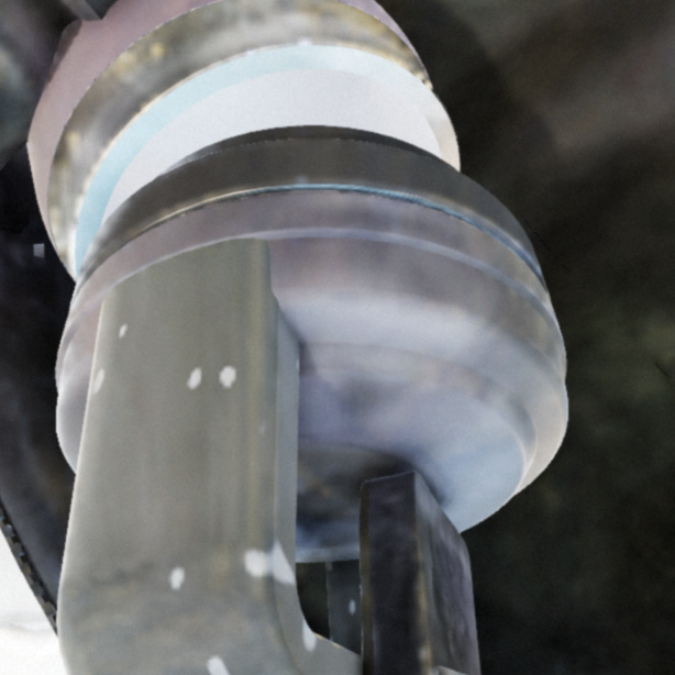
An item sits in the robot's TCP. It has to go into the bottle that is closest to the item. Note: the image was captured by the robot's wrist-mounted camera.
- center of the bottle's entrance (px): (283, 241)
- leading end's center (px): (310, 292)
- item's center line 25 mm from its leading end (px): (313, 411)
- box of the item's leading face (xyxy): [113, 126, 505, 396]
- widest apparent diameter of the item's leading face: 392 px
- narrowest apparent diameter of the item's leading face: 269 px
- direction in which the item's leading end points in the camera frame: [-0.03, -0.78, 0.63]
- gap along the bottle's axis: 15 mm
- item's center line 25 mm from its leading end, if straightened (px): (368, 399)
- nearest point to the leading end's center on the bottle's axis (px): (312, 294)
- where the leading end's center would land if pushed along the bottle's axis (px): (282, 238)

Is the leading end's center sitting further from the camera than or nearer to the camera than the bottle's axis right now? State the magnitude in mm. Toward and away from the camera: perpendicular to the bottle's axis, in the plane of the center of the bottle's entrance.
1 mm nearer

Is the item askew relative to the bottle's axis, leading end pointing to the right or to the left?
right

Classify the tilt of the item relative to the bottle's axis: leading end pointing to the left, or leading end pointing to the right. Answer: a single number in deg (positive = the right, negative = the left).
20
